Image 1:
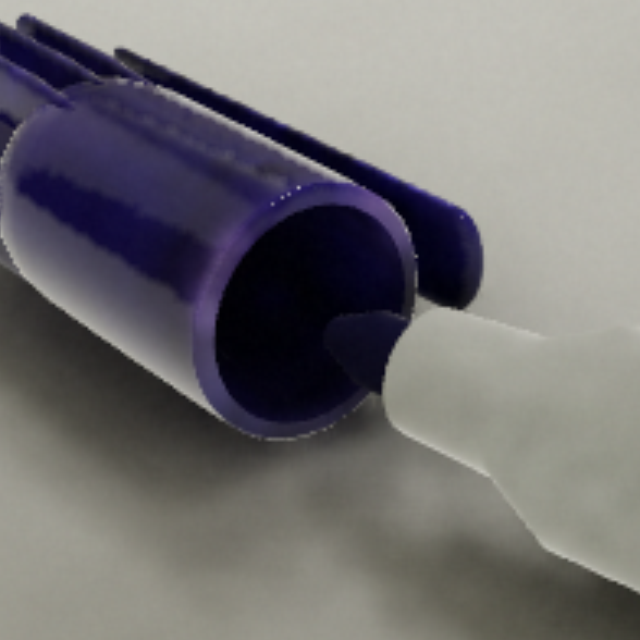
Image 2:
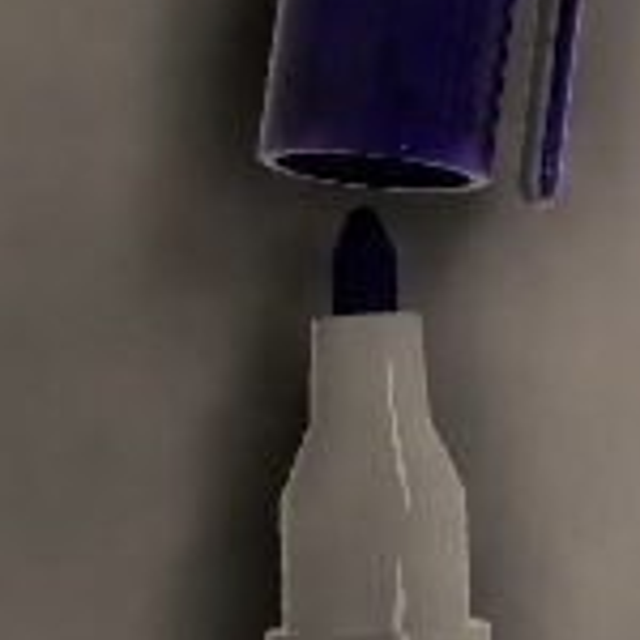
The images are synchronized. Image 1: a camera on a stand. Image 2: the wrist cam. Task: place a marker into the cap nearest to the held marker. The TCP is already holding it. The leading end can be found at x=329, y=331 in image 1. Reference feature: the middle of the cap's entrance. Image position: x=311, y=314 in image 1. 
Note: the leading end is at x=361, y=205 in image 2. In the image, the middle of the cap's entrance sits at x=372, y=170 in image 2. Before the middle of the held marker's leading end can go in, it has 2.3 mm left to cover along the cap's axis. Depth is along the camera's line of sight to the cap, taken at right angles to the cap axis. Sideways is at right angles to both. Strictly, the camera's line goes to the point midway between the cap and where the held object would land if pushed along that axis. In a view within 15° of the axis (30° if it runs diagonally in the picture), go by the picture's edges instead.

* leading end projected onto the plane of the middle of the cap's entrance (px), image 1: x=305, y=317
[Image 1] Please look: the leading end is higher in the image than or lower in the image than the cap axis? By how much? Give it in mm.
0 mm
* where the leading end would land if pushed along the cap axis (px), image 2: x=366, y=170
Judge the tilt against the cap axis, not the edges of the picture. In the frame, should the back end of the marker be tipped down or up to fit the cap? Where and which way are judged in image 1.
down
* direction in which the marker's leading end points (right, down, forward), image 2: [-0.05, -0.99, -0.10]
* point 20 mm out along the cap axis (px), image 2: x=329, y=467
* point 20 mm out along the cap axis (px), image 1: x=535, y=446
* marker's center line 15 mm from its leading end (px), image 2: x=369, y=429
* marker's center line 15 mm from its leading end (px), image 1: x=534, y=414
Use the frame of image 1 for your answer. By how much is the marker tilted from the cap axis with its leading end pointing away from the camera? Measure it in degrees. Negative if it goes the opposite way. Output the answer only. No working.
-8
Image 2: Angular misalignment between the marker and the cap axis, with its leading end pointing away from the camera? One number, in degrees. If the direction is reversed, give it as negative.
-2
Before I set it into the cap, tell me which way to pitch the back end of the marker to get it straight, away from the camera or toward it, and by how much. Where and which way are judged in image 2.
Toward the camera by 2°
